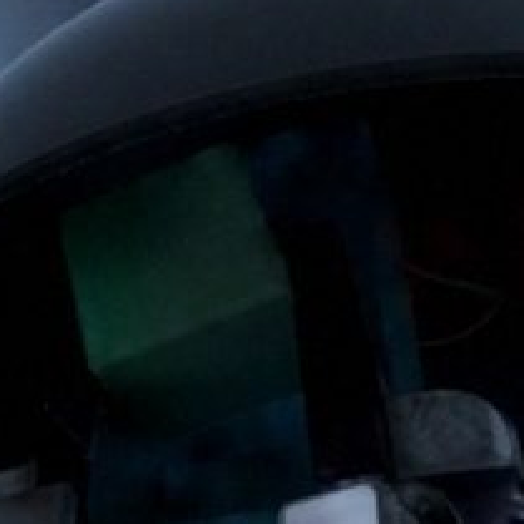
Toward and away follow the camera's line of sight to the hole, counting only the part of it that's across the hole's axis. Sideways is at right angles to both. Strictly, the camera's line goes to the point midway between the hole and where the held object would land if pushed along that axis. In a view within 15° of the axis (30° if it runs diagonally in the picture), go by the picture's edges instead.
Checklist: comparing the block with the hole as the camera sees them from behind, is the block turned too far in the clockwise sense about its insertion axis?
No
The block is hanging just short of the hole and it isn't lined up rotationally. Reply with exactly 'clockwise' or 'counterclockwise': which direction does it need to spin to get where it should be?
clockwise
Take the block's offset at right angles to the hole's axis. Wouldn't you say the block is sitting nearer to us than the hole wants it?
No
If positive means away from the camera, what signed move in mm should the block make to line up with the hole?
-1.6 mm
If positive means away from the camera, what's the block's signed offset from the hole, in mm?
+1.6 mm
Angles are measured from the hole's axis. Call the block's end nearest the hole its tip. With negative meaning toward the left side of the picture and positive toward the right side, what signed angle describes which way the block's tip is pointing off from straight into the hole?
-4°
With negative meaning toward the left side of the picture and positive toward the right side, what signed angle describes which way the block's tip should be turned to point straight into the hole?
+4°
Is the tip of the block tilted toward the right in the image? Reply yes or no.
no
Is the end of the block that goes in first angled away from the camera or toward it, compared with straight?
away
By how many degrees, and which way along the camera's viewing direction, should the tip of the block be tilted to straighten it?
9° toward the camera
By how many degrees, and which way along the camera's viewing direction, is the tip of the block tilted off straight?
9° away from the camera
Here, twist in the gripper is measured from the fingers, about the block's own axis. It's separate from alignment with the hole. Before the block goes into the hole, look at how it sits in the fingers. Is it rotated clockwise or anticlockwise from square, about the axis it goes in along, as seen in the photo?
It's rotated anticlockwise from square.
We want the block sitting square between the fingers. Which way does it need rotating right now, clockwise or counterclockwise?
It needs rotating clockwise, by 12°.
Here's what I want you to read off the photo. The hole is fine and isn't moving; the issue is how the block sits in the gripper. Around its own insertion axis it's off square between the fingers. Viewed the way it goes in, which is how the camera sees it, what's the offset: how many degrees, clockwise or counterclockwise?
12 degrees counterclockwise
